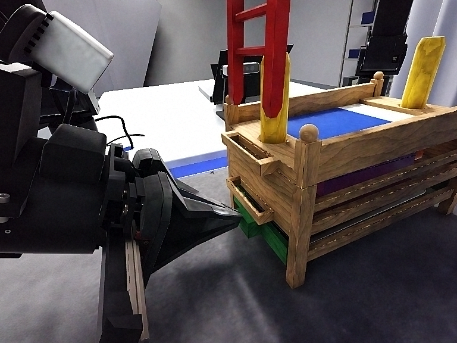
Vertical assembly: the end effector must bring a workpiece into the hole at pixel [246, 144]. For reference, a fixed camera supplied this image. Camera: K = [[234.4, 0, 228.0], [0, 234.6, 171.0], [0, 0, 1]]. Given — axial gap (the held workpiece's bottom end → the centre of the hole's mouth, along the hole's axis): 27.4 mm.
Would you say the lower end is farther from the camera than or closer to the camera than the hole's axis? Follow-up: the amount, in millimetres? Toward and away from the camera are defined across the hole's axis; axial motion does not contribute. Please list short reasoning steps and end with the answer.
Lower end at [251, 110], hole at [246, 144]
Gap along the axis ≈ 27.4 mm
Pushed straight in, it lands at [252, 155]
Its miss has a component of 11.3 px closer to the camera
Scale that way ≈ 0.62 px/mm
Offset = 11.3 / 0.62 = 18.2 mm
Final answer: Closer, 18.2 mm

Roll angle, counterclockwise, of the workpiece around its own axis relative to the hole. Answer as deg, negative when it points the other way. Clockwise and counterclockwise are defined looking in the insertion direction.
2

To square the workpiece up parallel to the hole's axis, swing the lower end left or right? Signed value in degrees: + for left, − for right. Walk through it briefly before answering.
Lower end at [251, 110]
30 mm back along its center line: [252, 49]
If it were straight, that would be at [250, 49]
The difference has a component of 2.8 px right
At about 2.03 px/mm, that's 2.8 / 2.03 = 1.4 mm
Its tail end leans asin(1.4 / 30) = 3° that way, so its lower end points left
Final answer: -3

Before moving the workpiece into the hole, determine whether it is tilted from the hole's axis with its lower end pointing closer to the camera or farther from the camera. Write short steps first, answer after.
If it were straight, the workpiece would be seen about 76° from end-on
It's seen about 79° from end-on
Its tail end leans 79 - 76 = 3° farther from the camera, so its lower end points closer to the camera
Final answer: Closer

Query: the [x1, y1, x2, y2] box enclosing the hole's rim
[227, 132, 270, 158]

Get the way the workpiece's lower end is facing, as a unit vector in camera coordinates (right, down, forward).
[0.02, 0.90, 0.44]

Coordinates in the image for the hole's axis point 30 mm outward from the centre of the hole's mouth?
[245, 98]

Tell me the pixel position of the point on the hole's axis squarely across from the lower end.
[245, 103]
